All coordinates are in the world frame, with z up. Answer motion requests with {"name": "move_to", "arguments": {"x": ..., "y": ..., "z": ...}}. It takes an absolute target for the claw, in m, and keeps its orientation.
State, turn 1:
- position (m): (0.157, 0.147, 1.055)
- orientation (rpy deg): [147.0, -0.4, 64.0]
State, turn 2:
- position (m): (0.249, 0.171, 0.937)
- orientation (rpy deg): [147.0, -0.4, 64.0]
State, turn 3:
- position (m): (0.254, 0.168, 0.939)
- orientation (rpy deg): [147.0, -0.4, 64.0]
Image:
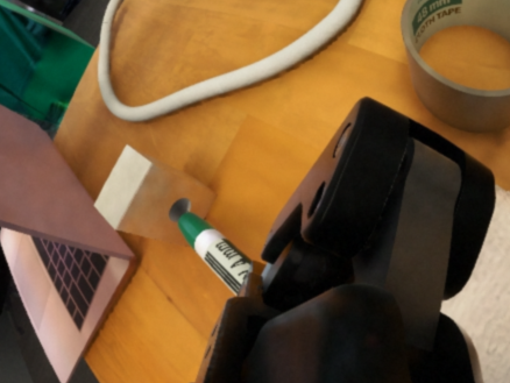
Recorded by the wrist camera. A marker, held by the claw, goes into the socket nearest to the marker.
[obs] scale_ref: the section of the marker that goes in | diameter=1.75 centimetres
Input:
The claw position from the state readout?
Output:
(0.254, 0.168, 0.939)
